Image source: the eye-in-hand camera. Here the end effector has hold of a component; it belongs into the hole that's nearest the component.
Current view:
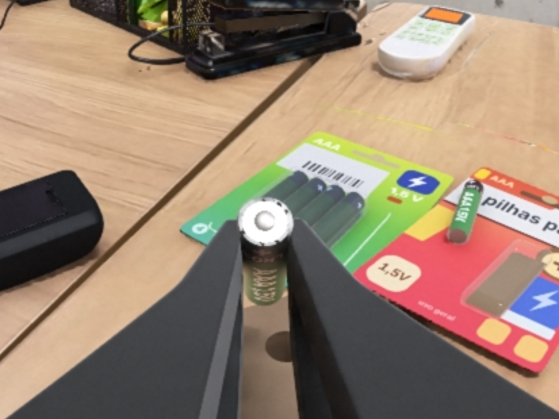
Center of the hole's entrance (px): x=286, y=346
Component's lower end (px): x=264, y=286
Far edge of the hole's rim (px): x=286, y=331
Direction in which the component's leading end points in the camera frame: [-0.05, 0.57, 0.82]
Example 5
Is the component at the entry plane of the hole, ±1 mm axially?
No
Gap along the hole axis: 25 mm
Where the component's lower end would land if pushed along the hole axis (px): x=263, y=352
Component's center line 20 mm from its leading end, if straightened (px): x=264, y=223
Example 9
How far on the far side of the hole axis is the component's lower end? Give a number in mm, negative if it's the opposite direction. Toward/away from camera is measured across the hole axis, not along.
-2
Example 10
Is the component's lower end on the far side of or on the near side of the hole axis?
Near side
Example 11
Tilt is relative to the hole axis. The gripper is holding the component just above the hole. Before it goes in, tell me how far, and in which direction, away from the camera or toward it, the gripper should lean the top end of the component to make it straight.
31 degrees, away from the camera
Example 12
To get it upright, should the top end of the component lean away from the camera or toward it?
away
